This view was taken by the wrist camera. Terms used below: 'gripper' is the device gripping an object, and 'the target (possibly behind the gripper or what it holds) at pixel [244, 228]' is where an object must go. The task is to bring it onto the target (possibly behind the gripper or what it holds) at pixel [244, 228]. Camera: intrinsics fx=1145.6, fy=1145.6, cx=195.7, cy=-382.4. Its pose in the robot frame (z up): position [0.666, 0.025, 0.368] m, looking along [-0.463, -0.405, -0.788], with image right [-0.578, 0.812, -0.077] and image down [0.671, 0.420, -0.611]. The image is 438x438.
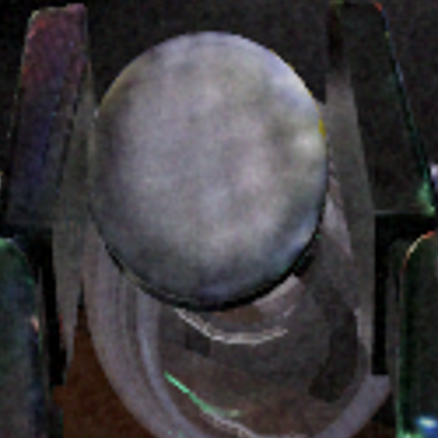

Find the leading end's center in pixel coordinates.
(207, 171)

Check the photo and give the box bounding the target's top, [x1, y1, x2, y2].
[131, 108, 358, 363]

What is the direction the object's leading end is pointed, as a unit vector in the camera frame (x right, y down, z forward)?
[0.02, 0.49, 0.87]

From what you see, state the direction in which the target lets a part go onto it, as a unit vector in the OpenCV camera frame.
[0.08, 0.61, 0.79]

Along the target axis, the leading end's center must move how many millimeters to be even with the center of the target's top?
Unclear when looking along the axis: probably 32 to 54 mm. A look from the side would help.

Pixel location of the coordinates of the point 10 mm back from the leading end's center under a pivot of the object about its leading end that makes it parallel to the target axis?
(202, 153)

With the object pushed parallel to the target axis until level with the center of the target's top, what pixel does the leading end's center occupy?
(224, 228)

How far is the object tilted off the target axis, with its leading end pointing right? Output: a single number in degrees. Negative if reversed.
-3

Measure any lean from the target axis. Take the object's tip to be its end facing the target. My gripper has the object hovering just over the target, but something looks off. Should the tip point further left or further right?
Further right.

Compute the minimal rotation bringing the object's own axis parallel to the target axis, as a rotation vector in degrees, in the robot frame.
[7, -5, 0]

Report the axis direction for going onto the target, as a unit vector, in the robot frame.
[0.00, 0.00, -1.00]

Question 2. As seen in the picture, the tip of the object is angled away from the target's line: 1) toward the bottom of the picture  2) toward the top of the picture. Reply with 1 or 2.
2

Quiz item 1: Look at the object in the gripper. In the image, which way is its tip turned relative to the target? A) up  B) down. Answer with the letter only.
A

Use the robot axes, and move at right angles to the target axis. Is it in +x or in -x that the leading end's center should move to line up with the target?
-x

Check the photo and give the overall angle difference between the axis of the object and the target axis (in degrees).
9
